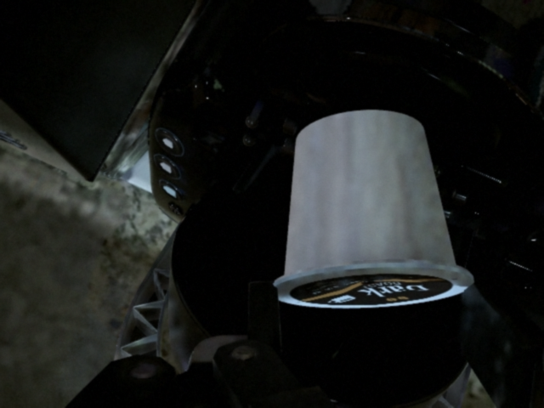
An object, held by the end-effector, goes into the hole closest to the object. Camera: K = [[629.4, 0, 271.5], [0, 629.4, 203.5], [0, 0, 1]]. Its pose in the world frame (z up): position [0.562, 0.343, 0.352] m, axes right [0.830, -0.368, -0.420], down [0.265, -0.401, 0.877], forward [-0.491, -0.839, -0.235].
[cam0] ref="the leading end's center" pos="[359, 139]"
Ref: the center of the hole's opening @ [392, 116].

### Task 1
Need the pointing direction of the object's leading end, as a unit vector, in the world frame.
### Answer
[-0.43, 0.12, -0.90]
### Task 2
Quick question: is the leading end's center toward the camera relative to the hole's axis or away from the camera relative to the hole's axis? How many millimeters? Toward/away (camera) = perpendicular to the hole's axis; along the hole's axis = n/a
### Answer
15 mm toward
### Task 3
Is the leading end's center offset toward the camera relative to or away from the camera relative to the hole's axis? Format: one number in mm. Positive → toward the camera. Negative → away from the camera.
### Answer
+15
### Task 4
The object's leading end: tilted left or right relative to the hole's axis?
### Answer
Left
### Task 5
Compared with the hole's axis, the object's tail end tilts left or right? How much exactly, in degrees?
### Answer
26° right
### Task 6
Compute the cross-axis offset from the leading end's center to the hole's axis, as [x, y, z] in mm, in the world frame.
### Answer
[-0.5, -16.1, 0.0]
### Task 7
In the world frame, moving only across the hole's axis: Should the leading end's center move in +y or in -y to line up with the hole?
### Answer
-y
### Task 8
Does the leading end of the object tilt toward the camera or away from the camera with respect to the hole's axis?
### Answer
Away
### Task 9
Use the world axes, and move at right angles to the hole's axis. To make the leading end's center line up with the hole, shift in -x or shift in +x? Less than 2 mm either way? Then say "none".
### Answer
none
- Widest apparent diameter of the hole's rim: 152 px
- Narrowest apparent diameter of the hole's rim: 66 px
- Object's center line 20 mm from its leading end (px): [364, 206]
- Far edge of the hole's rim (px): [379, 143]
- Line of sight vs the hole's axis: 65°
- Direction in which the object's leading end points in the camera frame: [-0.02, -0.95, 0.32]
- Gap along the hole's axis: 17 mm
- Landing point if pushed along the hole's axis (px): [382, 88]
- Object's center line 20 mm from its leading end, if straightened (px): [331, 201]
